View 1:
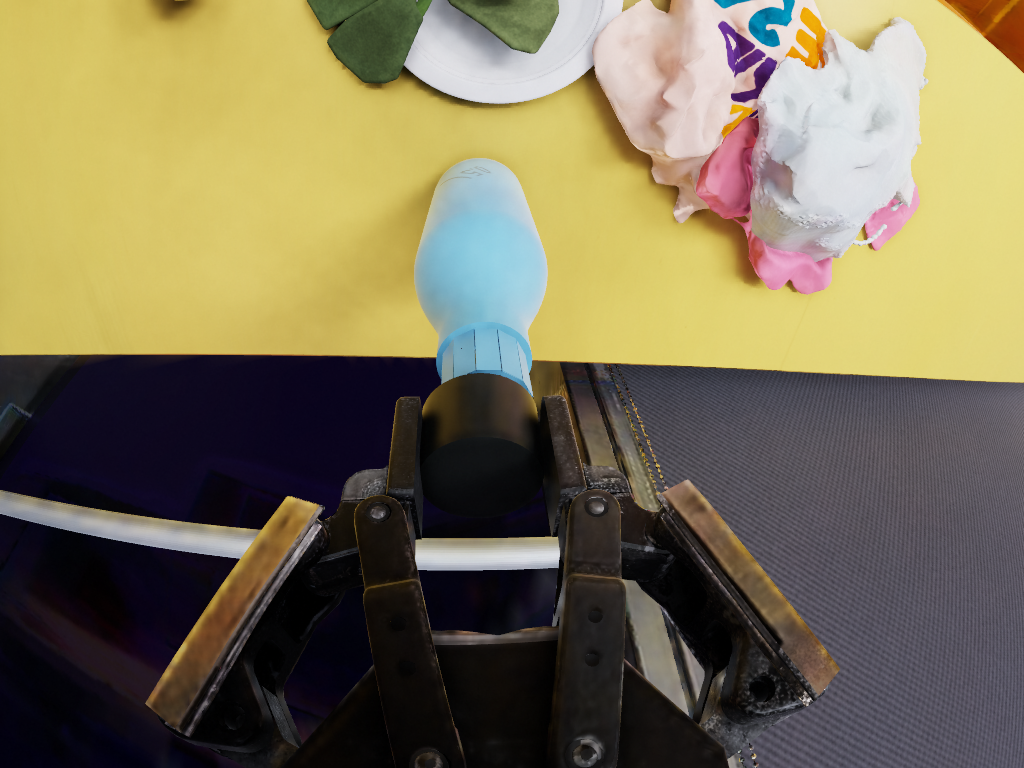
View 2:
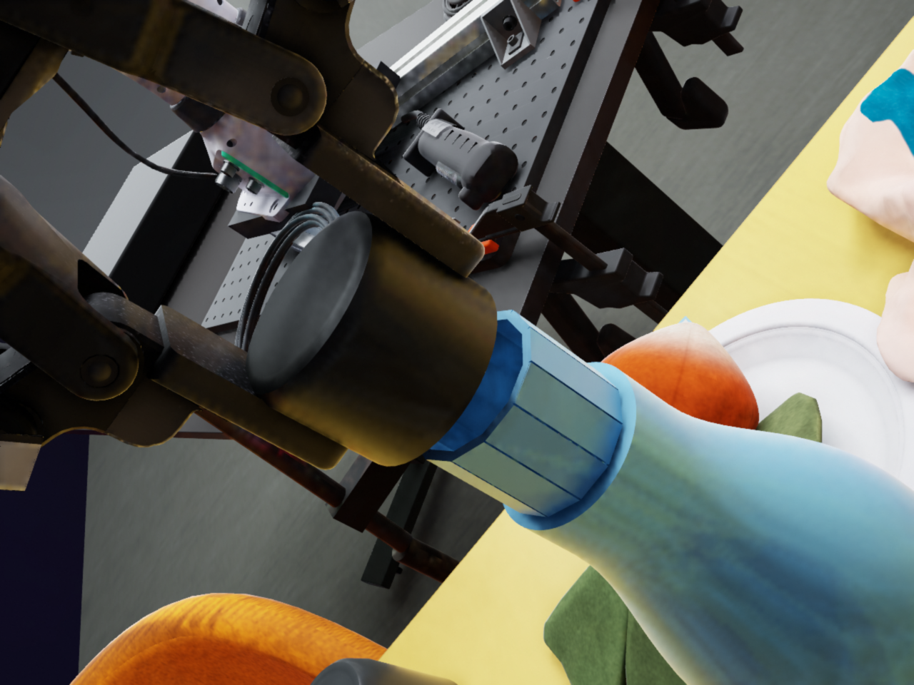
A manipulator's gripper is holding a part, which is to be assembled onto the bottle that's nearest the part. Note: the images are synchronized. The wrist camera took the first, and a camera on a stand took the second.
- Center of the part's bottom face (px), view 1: x=479, y=418
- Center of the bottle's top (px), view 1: x=486, y=407
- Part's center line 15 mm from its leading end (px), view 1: x=480, y=452
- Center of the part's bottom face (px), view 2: x=426, y=372
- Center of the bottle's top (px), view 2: x=469, y=383
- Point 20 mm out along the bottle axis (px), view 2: x=386, y=330
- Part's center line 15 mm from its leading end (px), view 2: x=362, y=333
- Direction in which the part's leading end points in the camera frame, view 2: [0.73, 0.48, 0.49]
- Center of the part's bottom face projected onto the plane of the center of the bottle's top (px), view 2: x=456, y=391
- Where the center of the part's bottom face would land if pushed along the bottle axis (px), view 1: x=478, y=403
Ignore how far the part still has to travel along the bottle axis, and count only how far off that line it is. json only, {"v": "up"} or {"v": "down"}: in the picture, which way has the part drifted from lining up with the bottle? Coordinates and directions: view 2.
{"v": "down"}
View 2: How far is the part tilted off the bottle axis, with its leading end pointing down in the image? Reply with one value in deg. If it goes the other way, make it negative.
0
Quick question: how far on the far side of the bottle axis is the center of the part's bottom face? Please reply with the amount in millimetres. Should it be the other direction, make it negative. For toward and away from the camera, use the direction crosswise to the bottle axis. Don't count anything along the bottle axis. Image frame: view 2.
2.2
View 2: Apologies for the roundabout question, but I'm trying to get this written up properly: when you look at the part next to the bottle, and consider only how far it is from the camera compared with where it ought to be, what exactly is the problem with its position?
It's too far from the camera
